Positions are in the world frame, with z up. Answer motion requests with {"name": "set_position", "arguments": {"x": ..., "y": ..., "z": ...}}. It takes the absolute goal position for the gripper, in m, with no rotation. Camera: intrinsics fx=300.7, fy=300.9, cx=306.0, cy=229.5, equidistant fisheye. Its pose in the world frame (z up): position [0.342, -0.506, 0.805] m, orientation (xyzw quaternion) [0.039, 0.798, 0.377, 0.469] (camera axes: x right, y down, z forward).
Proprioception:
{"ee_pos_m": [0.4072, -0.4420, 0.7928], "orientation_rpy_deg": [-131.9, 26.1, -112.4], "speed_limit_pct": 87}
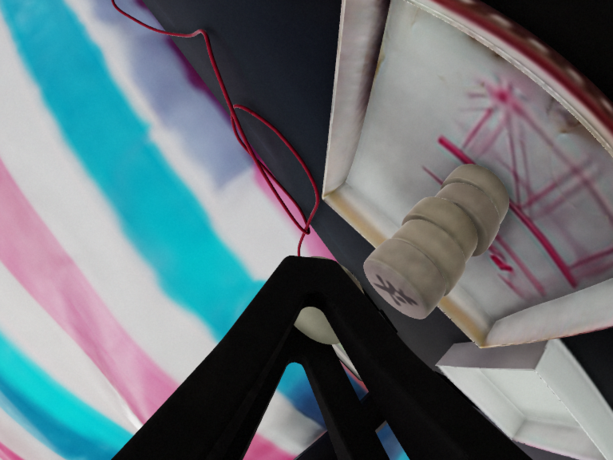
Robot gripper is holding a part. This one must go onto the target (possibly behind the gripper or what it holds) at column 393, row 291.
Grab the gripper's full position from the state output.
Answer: [0.4072, -0.4420, 0.7928]
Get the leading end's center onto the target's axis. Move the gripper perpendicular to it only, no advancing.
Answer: {"name": "set_position", "arguments": {"x": 0.3940, "y": -0.4358, "z": 0.7928}}
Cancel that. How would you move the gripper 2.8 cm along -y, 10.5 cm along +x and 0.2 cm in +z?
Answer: {"name": "set_position", "arguments": {"x": 0.5122, "y": -0.4700, "z": 0.7948}}
